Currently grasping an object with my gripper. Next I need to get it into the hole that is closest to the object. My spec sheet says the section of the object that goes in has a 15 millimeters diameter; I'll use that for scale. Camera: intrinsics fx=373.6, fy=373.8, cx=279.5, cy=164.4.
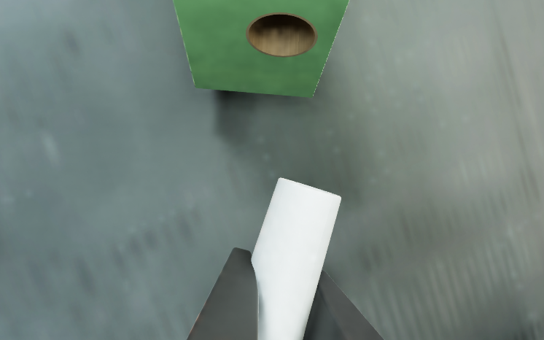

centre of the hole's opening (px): [281, 36]
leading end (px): [310, 186]
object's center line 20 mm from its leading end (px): [281, 278]
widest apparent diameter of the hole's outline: 66 px
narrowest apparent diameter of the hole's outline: 41 px
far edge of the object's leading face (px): [310, 186]
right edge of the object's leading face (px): [341, 196]
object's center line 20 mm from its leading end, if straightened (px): [308, 287]
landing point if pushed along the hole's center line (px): [313, 38]
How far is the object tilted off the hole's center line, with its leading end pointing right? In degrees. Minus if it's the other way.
15
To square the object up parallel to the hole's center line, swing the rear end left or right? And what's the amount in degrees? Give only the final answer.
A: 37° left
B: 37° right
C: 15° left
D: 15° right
D
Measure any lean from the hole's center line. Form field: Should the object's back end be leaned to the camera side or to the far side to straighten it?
The back end should be leaned 16° to the camera side.
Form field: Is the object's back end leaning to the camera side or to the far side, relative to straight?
The back end leans 16° to the far side.
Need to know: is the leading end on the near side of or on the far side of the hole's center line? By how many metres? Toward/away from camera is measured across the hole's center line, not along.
0.0005 m to the far side
